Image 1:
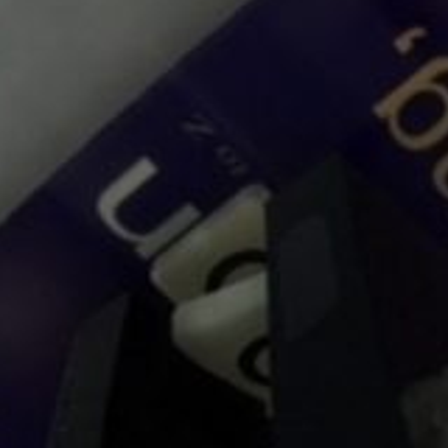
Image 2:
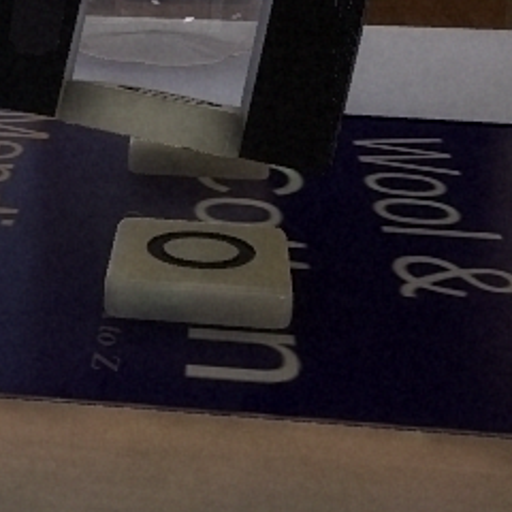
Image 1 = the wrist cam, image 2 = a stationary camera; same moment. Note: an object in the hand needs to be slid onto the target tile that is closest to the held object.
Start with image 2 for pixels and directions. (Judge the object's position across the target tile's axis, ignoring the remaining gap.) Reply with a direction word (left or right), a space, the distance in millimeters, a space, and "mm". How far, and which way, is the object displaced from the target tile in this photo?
left 4.7 mm
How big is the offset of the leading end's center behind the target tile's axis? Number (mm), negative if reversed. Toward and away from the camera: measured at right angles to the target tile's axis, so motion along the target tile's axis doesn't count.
1.4
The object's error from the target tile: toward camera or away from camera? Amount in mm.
Away from camera, 1.4 mm.
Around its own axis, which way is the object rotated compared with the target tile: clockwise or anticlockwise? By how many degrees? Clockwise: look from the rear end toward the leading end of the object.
Clockwise, 12 deg
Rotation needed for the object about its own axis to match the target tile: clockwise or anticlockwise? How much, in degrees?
Anticlockwise, 12 deg
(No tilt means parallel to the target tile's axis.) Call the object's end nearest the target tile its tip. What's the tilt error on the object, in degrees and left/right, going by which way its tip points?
8° left
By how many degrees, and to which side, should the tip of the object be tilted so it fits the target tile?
8° to the right
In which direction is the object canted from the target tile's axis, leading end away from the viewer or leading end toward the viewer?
Toward
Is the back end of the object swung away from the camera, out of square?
Yes
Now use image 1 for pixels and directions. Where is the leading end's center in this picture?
(290, 328)
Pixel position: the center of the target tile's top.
(249, 287)
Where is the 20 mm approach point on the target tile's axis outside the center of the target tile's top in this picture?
(249, 389)
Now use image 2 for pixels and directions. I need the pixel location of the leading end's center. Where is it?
(162, 136)
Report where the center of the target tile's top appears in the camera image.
(200, 249)
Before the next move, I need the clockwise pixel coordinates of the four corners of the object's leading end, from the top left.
(50, 119), (101, 117), (264, 151), (233, 159)
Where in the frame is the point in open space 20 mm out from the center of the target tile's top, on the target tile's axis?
(210, 70)
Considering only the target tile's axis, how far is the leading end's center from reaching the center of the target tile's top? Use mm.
12.1 mm
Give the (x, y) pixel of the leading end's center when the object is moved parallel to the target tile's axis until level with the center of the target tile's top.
(157, 242)
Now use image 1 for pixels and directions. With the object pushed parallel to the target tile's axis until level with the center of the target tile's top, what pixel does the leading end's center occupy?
(285, 273)
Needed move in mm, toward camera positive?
-2.0 mm
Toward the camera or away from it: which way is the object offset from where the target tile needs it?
Toward
